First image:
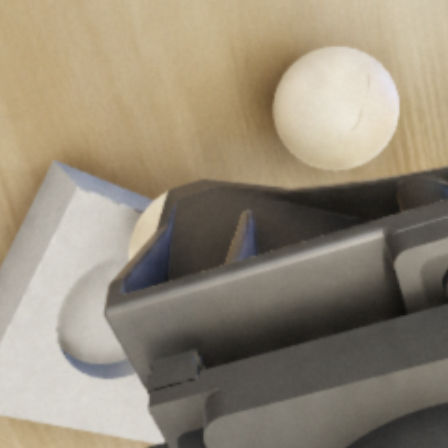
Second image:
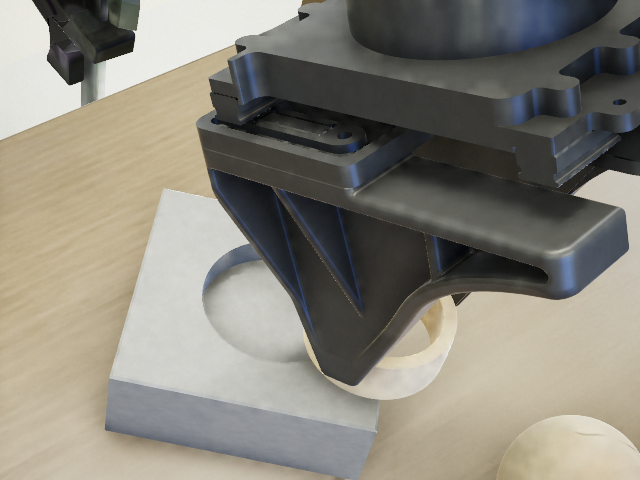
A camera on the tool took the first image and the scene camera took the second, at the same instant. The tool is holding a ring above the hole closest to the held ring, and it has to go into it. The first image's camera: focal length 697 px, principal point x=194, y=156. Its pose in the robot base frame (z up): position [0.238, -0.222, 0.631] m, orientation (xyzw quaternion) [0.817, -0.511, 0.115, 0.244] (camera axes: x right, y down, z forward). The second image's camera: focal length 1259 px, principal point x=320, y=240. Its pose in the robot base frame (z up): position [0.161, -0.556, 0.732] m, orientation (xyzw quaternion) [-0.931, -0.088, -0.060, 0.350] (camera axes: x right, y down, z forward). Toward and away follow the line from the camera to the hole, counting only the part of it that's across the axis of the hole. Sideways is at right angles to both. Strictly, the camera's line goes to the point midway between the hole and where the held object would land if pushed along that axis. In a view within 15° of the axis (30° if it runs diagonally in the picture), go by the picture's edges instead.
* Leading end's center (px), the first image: x=189, y=244
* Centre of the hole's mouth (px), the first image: x=125, y=316
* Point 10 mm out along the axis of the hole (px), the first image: x=137, y=332
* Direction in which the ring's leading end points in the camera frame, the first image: [-0.43, -0.27, 0.86]
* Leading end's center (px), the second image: x=373, y=339
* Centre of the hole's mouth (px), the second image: x=277, y=299
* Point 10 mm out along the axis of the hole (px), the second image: x=282, y=277
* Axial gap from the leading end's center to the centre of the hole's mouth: 0.0014 m
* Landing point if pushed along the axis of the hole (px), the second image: x=372, y=342
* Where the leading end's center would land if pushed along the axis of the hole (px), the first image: x=187, y=242

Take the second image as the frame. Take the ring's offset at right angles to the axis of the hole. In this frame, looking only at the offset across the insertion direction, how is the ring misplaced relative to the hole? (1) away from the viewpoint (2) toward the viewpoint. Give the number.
2

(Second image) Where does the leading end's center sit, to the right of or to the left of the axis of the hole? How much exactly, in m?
Right, 0.0292 m

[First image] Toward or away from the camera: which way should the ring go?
Away from the camera
